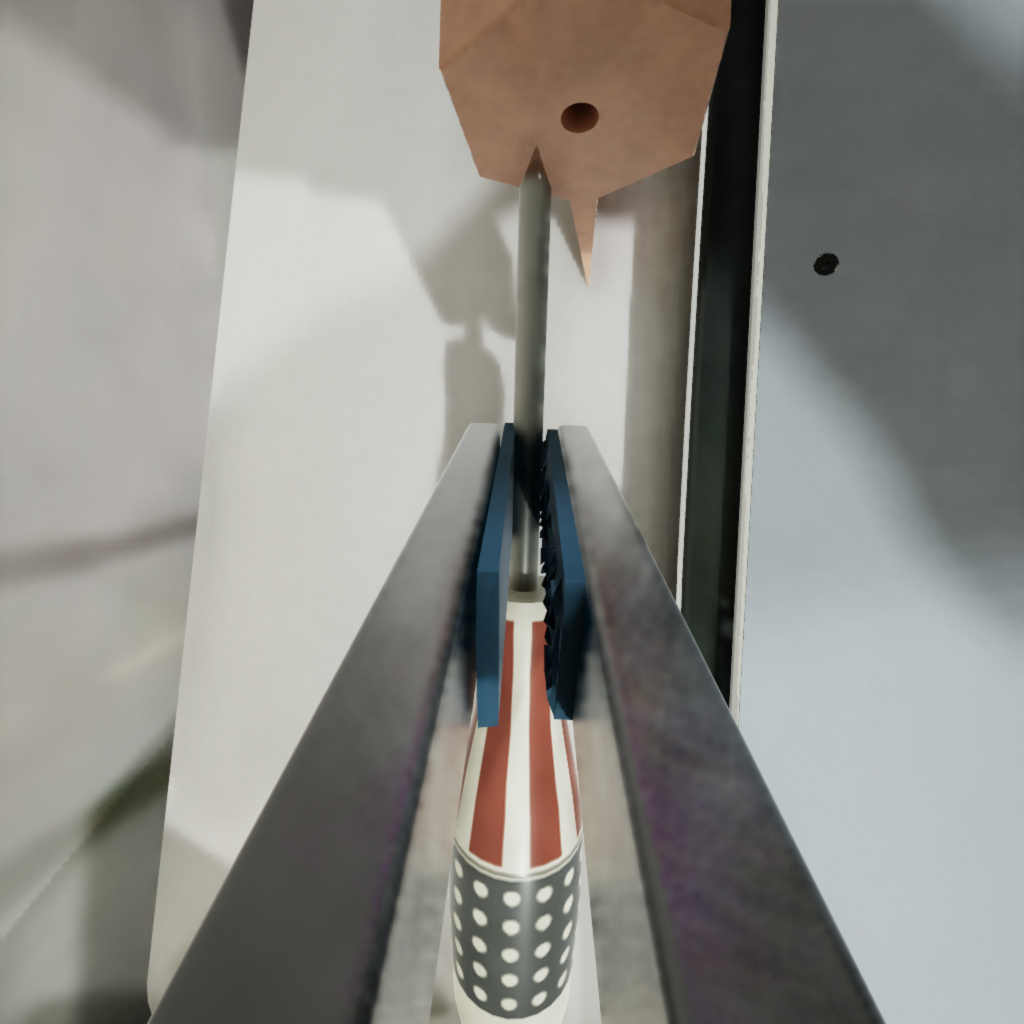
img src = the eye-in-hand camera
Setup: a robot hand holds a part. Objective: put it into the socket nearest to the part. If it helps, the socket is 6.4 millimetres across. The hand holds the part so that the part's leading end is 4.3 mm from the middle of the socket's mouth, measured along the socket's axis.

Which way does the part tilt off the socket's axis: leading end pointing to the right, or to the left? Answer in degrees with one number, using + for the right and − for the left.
1
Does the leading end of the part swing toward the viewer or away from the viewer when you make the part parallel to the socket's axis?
away
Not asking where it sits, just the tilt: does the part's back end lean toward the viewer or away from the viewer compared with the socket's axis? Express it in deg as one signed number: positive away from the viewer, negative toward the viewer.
9
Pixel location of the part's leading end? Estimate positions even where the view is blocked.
(536, 144)
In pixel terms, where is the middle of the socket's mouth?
(579, 118)
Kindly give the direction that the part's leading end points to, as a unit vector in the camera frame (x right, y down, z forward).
[0.03, -0.98, -0.19]
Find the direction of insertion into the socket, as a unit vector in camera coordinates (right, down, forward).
[0.03, -1.00, -0.03]
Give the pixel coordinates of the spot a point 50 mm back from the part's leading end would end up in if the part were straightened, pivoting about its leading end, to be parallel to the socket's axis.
(527, 439)
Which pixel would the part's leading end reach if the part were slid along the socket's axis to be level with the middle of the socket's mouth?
(537, 118)
